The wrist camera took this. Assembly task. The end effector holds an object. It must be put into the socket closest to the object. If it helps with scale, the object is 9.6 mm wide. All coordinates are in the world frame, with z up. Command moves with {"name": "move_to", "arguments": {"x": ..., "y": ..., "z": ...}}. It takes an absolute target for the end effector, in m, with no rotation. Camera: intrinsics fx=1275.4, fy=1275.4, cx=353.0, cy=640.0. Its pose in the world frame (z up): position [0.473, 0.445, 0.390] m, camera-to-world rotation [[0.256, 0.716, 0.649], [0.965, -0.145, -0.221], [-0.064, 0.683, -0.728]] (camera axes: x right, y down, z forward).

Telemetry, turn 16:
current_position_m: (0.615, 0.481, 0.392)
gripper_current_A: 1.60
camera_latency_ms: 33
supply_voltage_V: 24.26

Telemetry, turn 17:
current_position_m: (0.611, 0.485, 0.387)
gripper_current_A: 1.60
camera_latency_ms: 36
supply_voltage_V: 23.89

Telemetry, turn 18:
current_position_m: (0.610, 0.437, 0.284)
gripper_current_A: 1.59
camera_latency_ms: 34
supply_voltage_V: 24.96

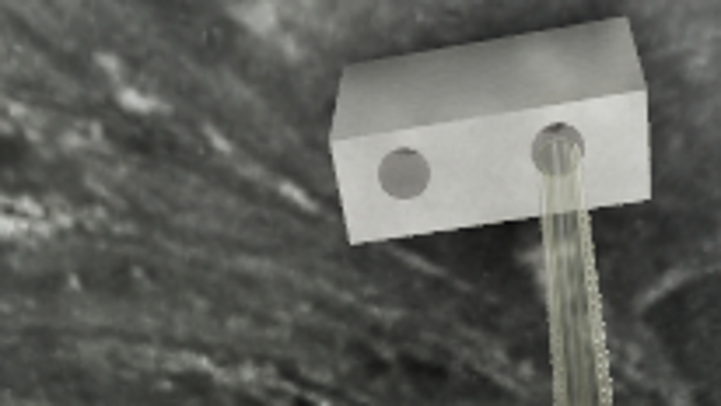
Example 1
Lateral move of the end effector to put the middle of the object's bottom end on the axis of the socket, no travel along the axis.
{"name": "move_to", "arguments": {"x": 0.615, "y": 0.437, "z": 0.284}}
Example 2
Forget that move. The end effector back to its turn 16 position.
{"name": "move_to", "arguments": {"x": 0.615, "y": 0.481, "z": 0.392}}
